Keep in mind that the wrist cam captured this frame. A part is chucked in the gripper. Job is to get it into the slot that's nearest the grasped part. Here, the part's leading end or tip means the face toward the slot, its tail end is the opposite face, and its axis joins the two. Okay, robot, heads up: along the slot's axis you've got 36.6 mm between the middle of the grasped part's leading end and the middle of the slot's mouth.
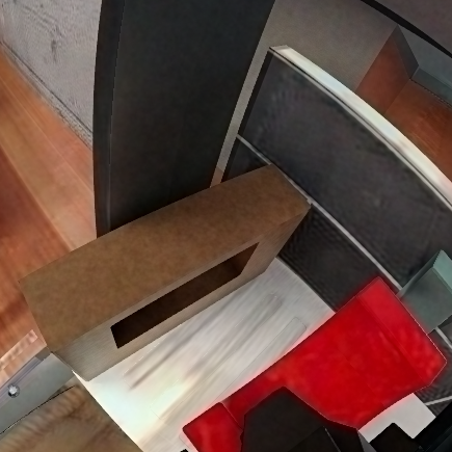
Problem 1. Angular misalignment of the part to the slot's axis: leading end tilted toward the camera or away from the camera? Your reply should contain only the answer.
Away
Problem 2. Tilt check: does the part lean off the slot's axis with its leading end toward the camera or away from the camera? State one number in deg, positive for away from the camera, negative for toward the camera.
4
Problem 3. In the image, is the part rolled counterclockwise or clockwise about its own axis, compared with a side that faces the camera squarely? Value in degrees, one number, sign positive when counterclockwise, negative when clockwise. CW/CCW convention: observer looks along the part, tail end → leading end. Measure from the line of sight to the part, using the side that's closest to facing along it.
-18
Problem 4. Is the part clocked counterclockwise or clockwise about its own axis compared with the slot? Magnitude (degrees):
Counterclockwise, 7°
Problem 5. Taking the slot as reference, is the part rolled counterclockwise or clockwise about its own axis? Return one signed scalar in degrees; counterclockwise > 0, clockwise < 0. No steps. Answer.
7
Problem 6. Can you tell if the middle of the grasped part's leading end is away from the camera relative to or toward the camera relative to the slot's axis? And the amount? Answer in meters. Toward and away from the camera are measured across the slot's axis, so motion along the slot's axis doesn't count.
Toward, 0.0328 m
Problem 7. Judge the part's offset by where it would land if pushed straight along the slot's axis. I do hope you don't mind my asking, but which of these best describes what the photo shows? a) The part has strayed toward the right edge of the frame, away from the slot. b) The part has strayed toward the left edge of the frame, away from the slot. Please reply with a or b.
a
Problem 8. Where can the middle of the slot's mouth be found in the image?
[186, 296]
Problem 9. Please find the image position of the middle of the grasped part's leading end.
[281, 357]
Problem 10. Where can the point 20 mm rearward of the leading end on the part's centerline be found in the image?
[328, 416]
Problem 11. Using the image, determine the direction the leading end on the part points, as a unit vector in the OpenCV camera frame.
[-0.61, -0.75, 0.25]
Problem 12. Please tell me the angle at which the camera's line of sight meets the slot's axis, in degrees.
75°
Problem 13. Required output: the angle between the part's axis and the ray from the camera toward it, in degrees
89°
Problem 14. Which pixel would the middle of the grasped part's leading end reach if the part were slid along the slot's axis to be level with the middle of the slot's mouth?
[199, 248]
